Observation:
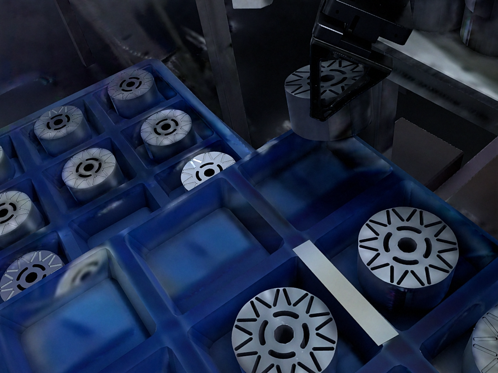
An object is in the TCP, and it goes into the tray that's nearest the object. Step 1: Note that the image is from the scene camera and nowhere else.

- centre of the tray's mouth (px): (312, 168)
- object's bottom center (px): (331, 118)
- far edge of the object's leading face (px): (330, 100)
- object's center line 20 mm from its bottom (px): (329, 99)
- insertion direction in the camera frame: [0.14, 0.64, 0.75]
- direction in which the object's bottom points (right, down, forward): [0.19, 0.80, 0.57]
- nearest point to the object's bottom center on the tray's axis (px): (311, 146)
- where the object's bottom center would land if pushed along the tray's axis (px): (332, 141)

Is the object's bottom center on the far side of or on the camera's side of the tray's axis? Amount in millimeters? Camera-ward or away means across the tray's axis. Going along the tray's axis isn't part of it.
far side, 33.5 mm

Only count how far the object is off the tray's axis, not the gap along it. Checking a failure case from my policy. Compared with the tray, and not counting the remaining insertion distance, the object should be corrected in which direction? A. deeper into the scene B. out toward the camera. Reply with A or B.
B

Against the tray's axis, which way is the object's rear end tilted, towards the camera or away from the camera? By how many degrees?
away, 13°
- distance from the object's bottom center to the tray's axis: 38.4 mm
